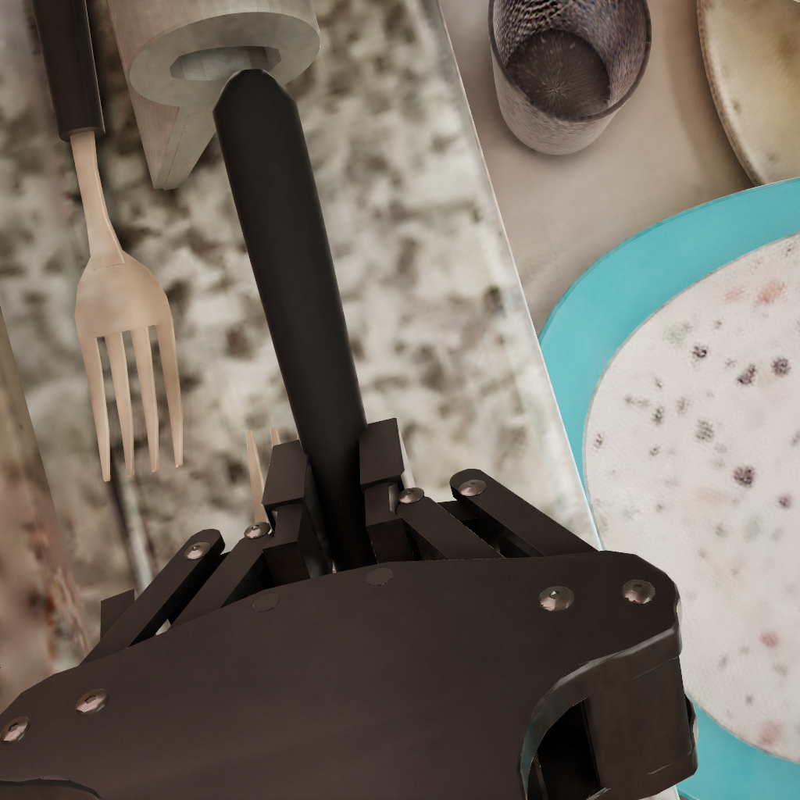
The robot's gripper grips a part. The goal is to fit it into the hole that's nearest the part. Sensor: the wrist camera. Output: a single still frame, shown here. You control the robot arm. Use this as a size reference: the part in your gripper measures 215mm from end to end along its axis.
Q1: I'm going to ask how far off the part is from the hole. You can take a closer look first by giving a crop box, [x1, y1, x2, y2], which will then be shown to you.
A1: [30, 0, 420, 390]
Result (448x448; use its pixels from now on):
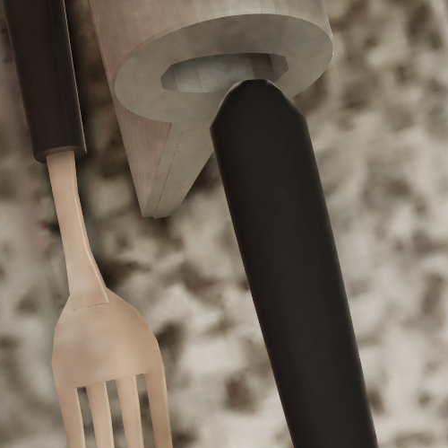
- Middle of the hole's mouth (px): (226, 73)
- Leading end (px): (249, 90)
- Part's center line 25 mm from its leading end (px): (284, 233)
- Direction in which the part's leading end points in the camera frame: [-0.24, -0.97, 0.07]
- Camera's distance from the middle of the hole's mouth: 18.7 cm
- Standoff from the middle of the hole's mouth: 1.8 mm
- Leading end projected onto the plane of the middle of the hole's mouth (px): (247, 80)
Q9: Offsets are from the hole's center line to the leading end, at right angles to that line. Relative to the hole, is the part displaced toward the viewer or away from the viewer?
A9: Away from the viewer
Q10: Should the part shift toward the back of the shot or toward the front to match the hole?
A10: Toward the front
